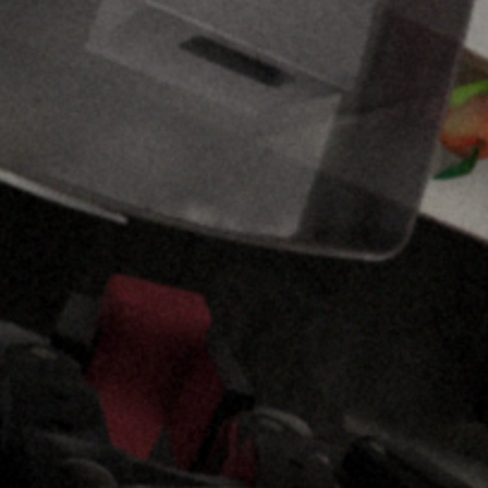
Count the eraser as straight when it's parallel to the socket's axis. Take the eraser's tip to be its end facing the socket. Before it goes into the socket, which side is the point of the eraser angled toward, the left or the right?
It's angled toward the right.
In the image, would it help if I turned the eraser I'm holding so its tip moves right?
No
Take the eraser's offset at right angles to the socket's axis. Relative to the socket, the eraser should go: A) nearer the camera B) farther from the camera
A
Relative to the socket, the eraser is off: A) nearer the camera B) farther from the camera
B
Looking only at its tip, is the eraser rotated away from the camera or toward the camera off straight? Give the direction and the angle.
Toward the camera, 25°
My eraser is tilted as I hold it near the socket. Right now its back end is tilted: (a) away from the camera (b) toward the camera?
a
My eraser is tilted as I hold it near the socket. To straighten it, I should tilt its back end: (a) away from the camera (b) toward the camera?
b
